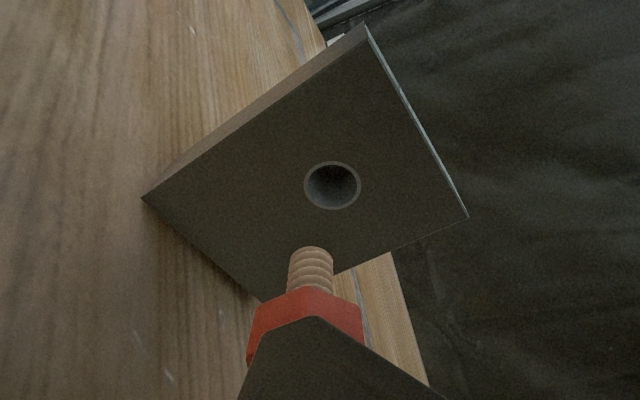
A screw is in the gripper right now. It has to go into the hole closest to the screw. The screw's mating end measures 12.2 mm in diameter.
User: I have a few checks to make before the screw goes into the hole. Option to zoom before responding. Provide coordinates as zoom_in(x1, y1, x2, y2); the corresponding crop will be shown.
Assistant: zoom_in(170, 80, 420, 330)
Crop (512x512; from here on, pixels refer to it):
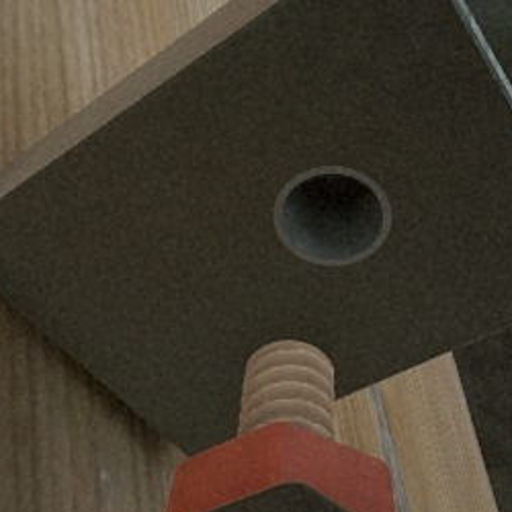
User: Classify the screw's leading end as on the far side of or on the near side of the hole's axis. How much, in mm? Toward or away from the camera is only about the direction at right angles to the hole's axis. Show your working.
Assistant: Leading end at [289, 370], hole at [332, 218]
Gap along the axis ≈ 33.2 mm
Pushed straight in, it lands at [304, 235]
Its miss has a component of 19.3 px to the far side
Scale that way ≈ 4.74 px/mm
Offset = 19.3 / 4.74 = 4.1 mm
Answer: Far side, 4.1 mm
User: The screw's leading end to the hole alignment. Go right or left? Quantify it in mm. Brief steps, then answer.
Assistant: Leading end at [289, 370], hole at [332, 218]
Gap along the axis ≈ 33.2 mm
Pushed straight in, it lands at [304, 235]
Its miss has a component of 26.1 px left
Scale that way ≈ 5.69 px/mm
Offset = 26.1 / 5.69 = 4.6 mm
Answer: Right, 4.6 mm
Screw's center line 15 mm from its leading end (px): [285, 455]
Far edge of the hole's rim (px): [328, 259]
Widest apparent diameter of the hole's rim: 102 px
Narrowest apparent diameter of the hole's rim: 85 px
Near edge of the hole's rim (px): [336, 173]
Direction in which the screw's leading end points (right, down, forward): [0.01, -0.53, 0.85]
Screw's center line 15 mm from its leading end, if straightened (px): [279, 459]
